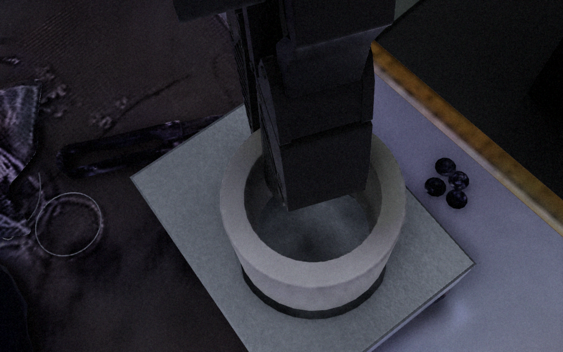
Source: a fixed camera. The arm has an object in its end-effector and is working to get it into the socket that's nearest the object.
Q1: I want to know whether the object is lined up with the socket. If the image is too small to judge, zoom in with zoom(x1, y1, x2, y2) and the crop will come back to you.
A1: zoom(140, 32, 460, 352)
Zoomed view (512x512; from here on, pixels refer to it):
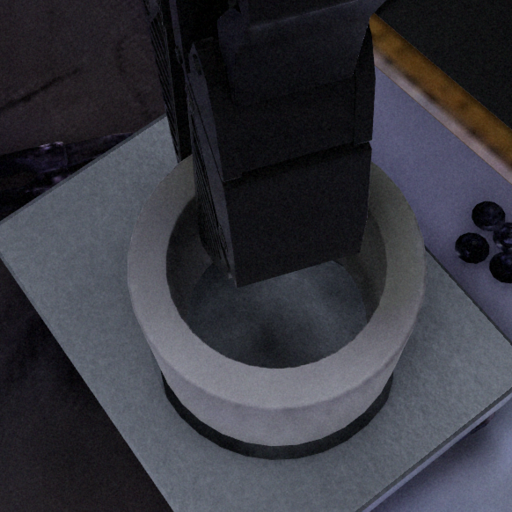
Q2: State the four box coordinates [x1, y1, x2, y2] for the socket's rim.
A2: [149, 213, 405, 460]
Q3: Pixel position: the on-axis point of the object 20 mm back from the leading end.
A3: [275, 297]
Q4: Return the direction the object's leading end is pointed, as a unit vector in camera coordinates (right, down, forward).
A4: [0.05, 0.38, 0.92]
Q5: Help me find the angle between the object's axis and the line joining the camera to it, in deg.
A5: 17
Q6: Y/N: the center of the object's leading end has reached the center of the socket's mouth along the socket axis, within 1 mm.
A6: No
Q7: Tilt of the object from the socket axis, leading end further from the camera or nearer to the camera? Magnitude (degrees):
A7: 1° further
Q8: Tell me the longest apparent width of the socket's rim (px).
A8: 256
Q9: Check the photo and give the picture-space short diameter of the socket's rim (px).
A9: 244
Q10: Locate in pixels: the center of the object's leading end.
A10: [275, 321]
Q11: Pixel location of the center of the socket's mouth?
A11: [276, 330]
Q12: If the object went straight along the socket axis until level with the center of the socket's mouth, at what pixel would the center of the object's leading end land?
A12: [276, 329]
